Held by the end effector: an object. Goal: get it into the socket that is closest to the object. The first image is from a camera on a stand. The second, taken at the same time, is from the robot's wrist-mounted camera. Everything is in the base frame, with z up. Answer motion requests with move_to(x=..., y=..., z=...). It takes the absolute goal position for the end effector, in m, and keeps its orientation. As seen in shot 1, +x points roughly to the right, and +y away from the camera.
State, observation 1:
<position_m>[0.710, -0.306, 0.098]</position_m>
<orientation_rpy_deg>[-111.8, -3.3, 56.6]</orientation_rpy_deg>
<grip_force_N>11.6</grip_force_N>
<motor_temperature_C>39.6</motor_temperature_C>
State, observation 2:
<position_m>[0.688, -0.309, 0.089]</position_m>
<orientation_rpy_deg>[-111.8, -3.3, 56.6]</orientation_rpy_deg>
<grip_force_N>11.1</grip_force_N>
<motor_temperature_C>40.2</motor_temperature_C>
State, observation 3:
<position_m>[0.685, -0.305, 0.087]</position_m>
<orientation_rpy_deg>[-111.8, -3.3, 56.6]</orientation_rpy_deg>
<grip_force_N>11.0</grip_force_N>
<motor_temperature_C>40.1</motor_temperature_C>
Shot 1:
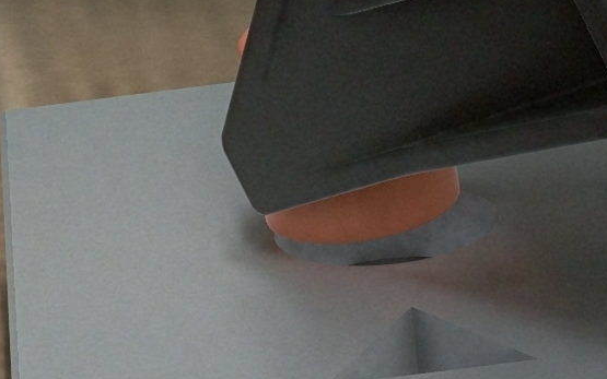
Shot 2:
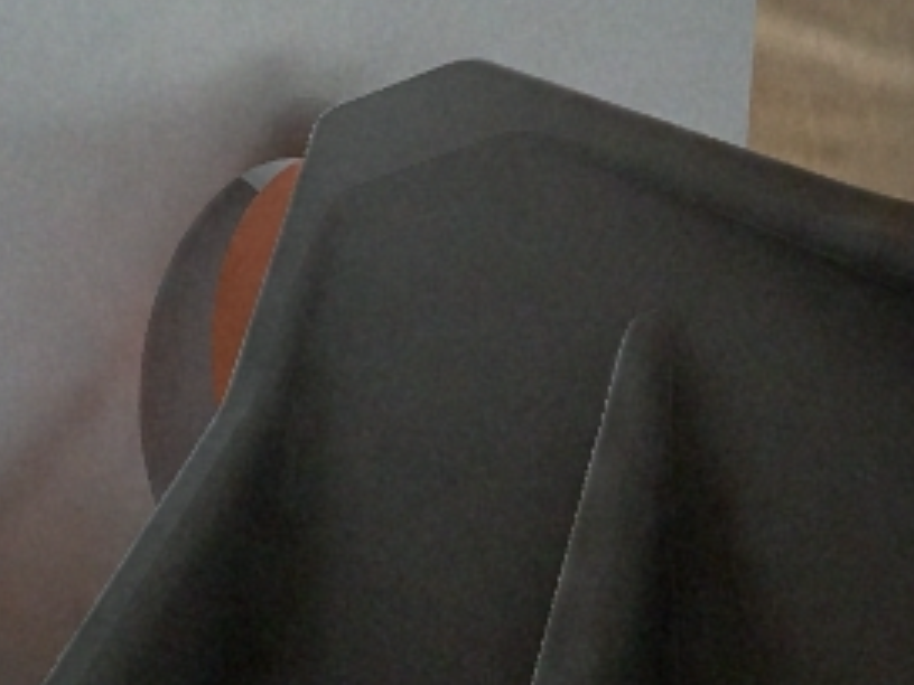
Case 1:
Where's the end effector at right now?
[0.685, -0.305, 0.087]
